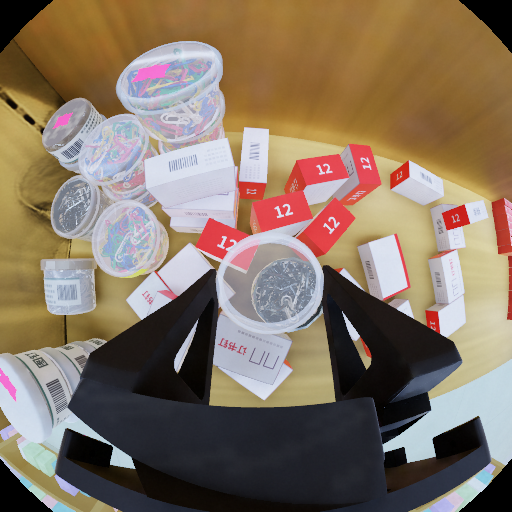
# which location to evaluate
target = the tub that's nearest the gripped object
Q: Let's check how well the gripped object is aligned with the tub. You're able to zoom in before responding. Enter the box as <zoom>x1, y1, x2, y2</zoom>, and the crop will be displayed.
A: <zoom>170, 170, 360, 360</zoom>
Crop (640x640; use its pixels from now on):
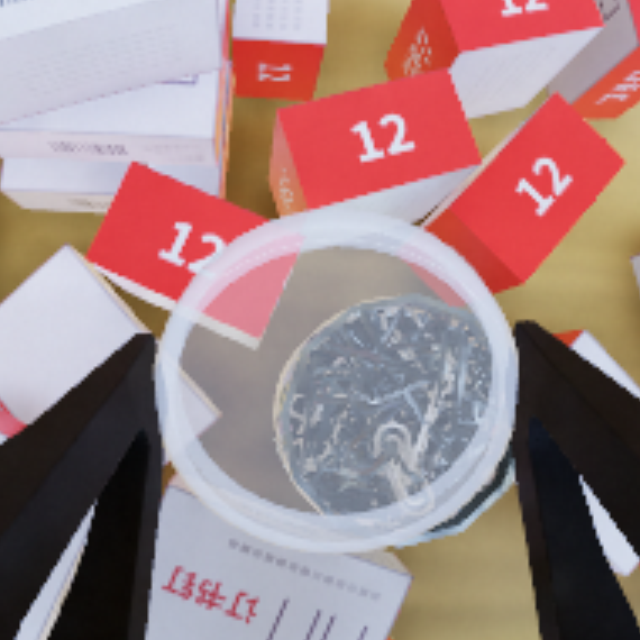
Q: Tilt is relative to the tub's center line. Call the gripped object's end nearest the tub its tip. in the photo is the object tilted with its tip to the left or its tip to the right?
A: right
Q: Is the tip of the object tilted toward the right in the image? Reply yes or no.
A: yes
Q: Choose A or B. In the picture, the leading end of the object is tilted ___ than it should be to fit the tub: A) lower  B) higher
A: B
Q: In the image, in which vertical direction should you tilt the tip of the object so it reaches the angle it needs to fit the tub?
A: Down
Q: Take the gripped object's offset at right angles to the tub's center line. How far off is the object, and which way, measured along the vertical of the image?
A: 7.6 mm toward the top
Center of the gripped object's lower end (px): [336, 383]
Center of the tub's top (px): [409, 421]
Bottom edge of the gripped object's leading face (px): [334, 528]
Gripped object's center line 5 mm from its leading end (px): [336, 396]
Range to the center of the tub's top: 14.7 cm
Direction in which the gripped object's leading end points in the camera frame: [0.04, -0.29, 0.96]
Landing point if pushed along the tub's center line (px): [321, 382]
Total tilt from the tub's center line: 24 degrees
